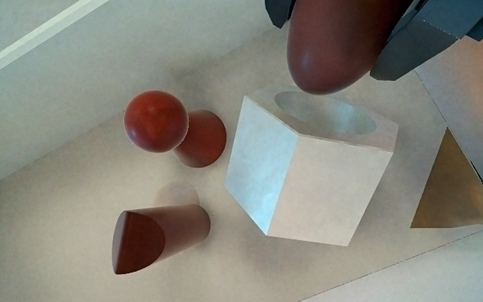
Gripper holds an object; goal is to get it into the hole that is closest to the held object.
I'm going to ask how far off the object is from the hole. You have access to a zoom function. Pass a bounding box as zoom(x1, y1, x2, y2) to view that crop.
zoom(180, 0, 470, 290)
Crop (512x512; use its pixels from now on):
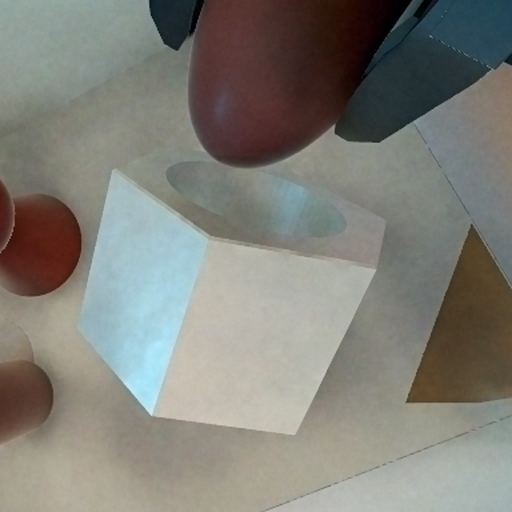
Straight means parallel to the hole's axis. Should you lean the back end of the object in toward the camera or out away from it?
toward
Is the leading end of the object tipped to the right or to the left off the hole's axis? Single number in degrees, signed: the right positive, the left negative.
-11
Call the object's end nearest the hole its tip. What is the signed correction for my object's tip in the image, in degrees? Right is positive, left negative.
11°
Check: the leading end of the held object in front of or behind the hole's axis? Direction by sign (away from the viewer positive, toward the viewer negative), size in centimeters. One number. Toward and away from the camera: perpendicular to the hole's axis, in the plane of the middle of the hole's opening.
-0.6
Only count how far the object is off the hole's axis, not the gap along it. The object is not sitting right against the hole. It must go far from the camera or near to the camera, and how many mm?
Far from the camera, by 6 mm.
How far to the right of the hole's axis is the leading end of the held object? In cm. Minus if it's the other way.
-1.0
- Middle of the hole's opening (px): (254, 194)
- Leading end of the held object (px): (221, 163)
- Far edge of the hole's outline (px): (259, 171)
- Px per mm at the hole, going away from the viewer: 1.2
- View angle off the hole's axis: 73°
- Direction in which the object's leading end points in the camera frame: [-0.42, 0.84, 0.35]
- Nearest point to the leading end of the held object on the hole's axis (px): (264, 168)
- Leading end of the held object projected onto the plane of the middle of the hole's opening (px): (212, 190)
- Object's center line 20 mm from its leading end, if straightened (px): (249, 75)
